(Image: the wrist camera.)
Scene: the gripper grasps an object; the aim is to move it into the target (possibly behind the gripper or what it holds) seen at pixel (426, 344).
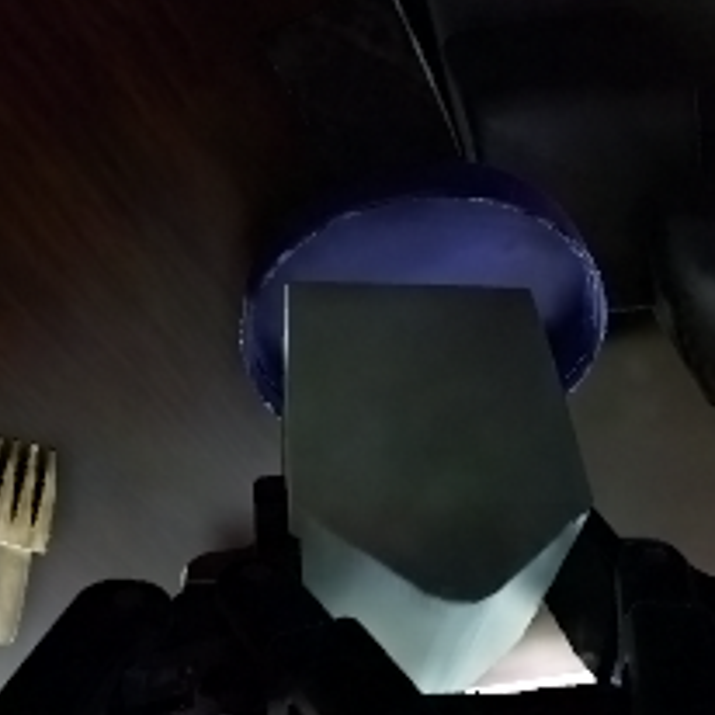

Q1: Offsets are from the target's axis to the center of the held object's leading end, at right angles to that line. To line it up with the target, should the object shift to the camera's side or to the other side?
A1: the other side
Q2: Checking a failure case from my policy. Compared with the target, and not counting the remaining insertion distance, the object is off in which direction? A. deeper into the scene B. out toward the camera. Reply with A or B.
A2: B
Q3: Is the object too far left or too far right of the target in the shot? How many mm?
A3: Left, 7.8 mm
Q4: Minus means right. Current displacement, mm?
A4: 7.8 mm
